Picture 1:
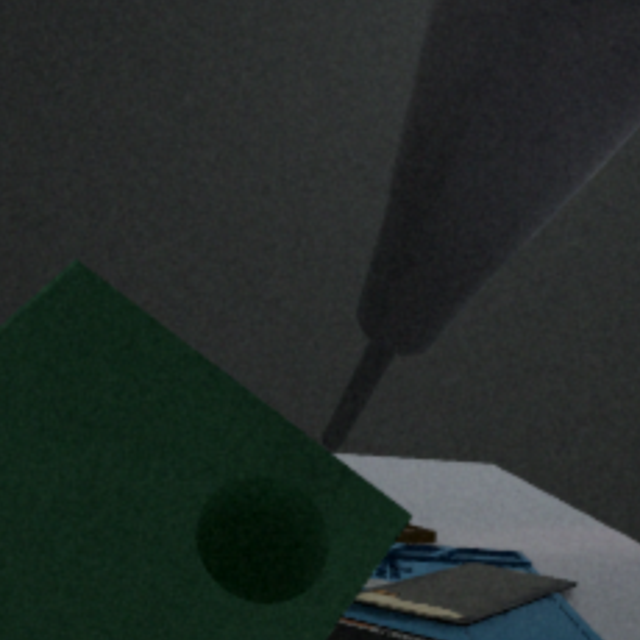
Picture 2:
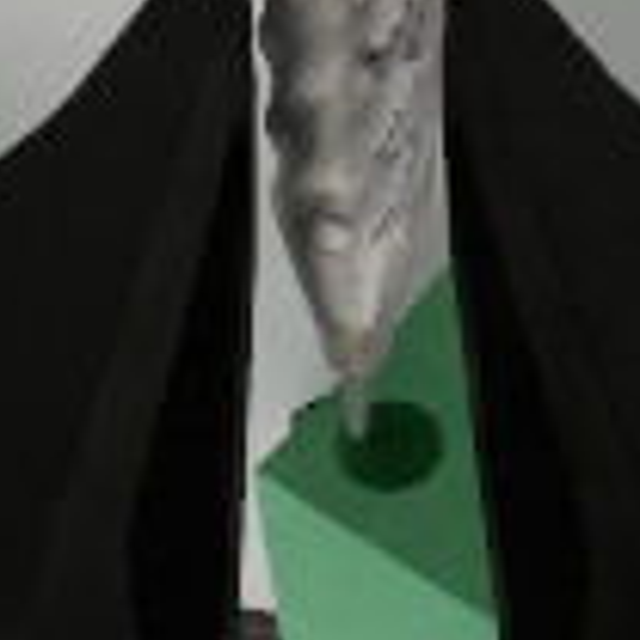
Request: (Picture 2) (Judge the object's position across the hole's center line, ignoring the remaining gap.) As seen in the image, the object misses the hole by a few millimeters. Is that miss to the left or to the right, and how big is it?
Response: To the left, 3 mm
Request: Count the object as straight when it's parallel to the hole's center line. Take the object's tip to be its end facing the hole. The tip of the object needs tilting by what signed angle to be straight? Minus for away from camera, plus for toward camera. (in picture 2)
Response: +4°
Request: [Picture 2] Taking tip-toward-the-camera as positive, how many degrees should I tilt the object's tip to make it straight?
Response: 4 degrees
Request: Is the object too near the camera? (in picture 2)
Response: Yes
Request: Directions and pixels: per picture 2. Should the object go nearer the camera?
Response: No
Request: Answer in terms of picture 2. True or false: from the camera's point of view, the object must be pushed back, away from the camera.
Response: True
